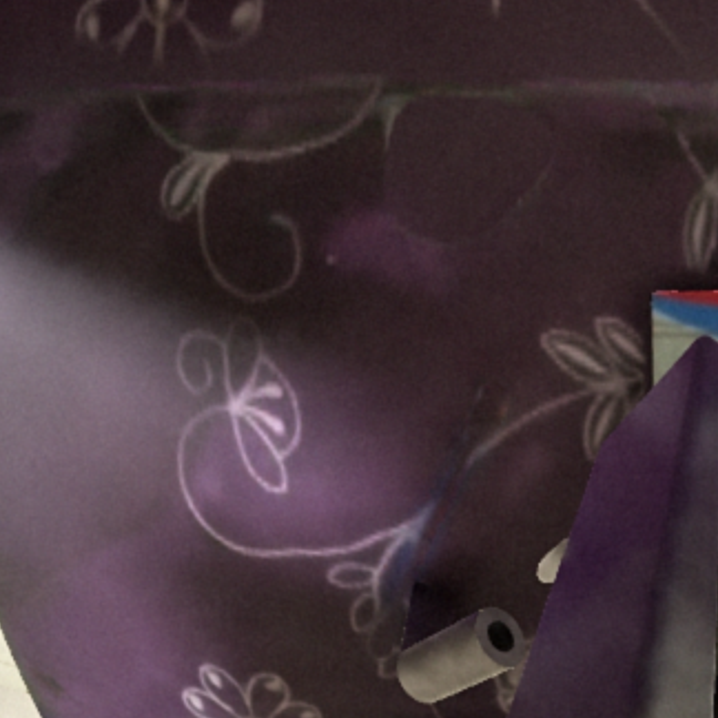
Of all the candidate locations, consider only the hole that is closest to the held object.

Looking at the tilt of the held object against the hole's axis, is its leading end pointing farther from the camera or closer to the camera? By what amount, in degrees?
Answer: Can't tell exactly from this view: probably between 8.0 degrees closer and 20.0 degrees farther. A closer look or another angle would help.
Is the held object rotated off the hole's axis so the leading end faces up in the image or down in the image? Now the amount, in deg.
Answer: Unclear from this view: probably between 9.0 degrees up and 19.0 degrees down. I'd look again from closer, or from another side.
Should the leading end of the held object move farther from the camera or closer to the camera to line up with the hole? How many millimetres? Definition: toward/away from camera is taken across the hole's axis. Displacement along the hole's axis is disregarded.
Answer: 0.8 mm closer
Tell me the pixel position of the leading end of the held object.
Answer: (542, 577)
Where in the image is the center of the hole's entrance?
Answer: (500, 636)
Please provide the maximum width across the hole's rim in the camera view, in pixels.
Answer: 34
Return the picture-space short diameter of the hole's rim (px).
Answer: 23
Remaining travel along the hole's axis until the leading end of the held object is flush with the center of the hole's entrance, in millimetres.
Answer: 14.8 mm
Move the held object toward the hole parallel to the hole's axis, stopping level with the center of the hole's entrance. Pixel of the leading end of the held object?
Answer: (487, 607)
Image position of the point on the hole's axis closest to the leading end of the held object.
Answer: (556, 607)
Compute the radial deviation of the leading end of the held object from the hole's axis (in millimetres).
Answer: 5.9
